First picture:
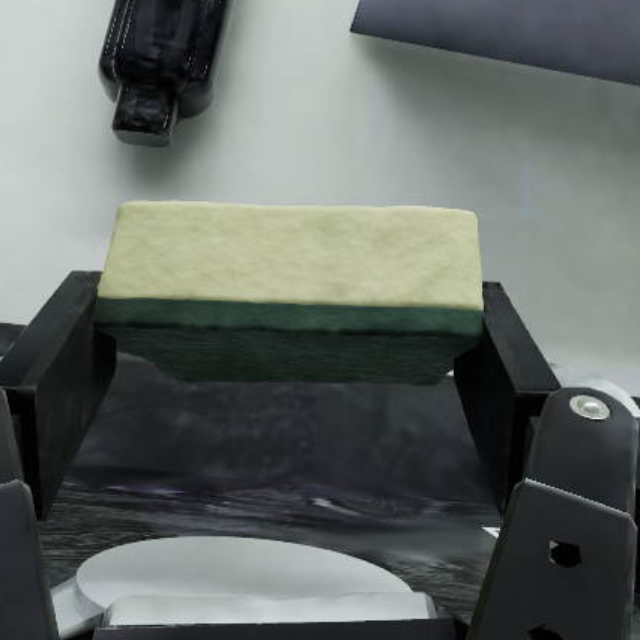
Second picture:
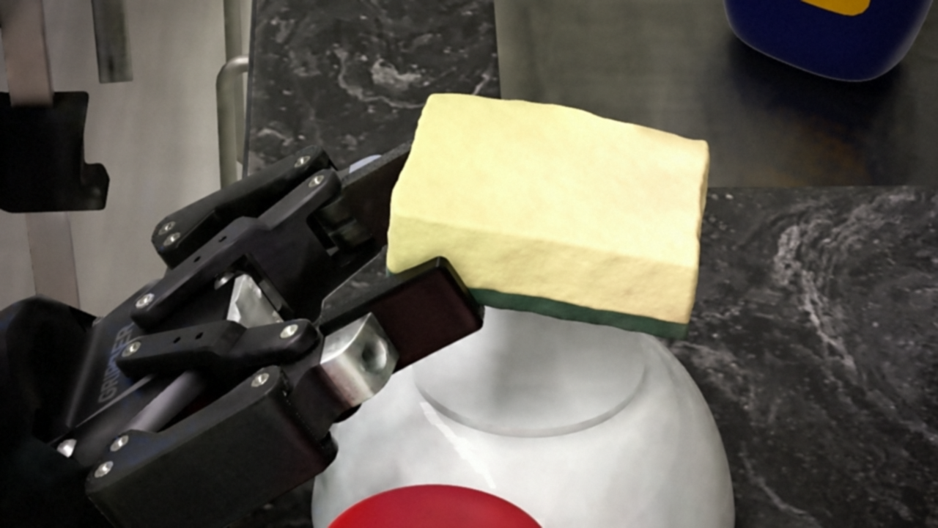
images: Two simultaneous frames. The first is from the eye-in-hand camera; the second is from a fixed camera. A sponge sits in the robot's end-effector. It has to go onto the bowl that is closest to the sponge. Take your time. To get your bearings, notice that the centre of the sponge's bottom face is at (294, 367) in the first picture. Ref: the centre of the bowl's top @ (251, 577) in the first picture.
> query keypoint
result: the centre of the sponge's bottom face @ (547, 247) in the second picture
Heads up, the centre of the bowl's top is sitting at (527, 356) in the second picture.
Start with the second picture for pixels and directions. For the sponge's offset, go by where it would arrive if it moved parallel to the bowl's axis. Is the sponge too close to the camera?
Yes.
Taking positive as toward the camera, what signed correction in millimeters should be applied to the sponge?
-3 mm
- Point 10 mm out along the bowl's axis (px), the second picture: (528, 326)
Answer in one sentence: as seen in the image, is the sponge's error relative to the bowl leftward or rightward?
Its error is rightward.
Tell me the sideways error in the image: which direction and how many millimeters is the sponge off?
Right, 4 mm
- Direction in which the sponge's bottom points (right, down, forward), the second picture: [-0.13, 0.84, 0.52]
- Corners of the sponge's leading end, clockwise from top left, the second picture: (419, 156), (701, 205), (684, 346), (379, 292)
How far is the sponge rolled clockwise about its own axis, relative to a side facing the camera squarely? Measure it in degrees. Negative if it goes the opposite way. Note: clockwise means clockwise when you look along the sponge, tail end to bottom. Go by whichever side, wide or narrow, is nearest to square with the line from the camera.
1
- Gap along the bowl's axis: 38 mm
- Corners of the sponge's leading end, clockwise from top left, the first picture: (56, 331), (493, 343), (438, 389), (171, 382)
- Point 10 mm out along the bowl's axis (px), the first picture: (260, 518)
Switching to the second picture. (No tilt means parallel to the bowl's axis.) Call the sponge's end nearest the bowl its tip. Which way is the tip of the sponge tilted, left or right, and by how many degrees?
Left, 7 degrees
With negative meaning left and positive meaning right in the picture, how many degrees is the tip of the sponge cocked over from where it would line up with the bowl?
-7°
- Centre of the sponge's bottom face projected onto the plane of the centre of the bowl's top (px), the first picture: (266, 572)
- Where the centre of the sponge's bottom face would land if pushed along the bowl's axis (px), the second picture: (543, 362)
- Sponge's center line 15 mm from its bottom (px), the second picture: (555, 199)
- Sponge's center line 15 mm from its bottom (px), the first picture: (299, 298)
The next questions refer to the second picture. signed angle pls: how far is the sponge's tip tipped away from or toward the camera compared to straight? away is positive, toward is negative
-4°
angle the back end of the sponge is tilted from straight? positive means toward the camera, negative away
-4°
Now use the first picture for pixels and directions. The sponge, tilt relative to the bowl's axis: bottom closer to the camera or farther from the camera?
Closer
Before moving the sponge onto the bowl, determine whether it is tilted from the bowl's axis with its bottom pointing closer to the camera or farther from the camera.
Closer
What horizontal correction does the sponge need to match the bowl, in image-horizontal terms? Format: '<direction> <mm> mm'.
left 3 mm
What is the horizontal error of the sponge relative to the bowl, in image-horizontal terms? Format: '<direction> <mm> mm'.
right 3 mm
